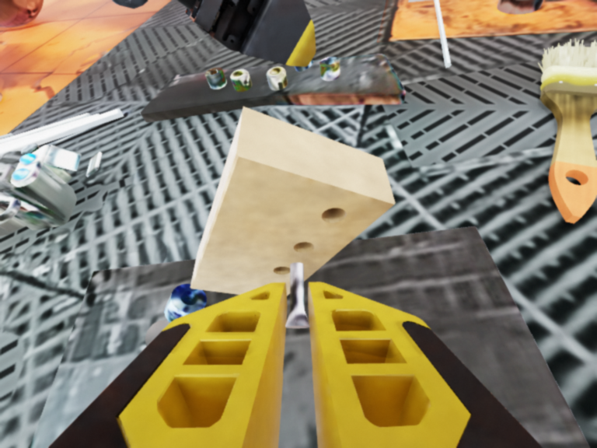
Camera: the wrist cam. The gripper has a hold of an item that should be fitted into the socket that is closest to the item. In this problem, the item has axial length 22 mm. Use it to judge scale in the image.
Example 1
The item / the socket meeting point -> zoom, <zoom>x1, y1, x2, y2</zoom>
<zoom>240, 210, 360, 330</zoom>
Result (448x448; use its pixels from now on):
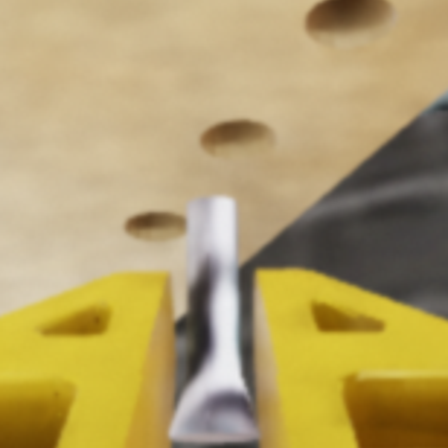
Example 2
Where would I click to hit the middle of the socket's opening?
[238, 140]
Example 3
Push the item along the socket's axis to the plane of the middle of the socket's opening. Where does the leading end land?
[210, 165]
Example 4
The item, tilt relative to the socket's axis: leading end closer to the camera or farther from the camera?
closer
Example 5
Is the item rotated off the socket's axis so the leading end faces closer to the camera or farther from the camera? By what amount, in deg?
closer, 7.9°
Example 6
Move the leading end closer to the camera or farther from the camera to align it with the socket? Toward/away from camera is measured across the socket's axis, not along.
closer
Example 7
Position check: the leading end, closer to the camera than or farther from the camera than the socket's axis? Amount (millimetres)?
farther, 5 mm
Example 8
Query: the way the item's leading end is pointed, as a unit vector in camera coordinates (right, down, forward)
[-0.01, -0.89, 0.45]
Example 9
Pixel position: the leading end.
[211, 204]
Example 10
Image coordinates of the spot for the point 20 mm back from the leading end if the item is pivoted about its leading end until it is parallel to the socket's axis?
[216, 408]
